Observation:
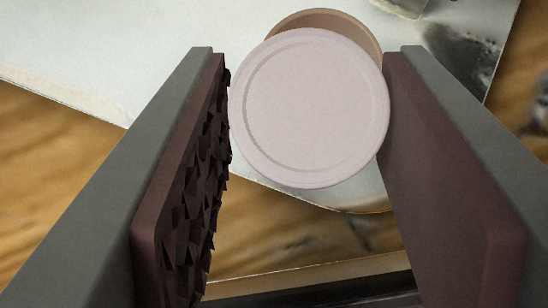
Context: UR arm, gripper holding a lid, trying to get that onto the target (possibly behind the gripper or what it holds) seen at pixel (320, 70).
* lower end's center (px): (307, 112)
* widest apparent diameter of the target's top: 131 px
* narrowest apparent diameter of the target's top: 126 px
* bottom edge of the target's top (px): (320, 135)
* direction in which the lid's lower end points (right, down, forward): [0.01, 0.08, 1.00]
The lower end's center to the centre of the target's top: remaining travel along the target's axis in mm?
Can't tell exactly from nearly end-on: roughly 3 to 14 mm. A look from the side would settle it.
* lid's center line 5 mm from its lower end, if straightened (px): (308, 107)
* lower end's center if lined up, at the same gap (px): (323, 60)
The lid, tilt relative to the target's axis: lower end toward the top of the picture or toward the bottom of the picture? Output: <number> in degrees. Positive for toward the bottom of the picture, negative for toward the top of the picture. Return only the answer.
0
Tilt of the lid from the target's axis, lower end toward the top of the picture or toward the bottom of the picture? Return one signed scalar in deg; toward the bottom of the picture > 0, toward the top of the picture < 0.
0
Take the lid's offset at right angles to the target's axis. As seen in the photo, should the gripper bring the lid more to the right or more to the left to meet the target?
It should bring it more to the right.
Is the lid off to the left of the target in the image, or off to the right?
It's off to the left.
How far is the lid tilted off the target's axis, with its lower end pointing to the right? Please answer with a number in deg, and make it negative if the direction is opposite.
0
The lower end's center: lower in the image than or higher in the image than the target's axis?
lower
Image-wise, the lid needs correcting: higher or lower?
Higher
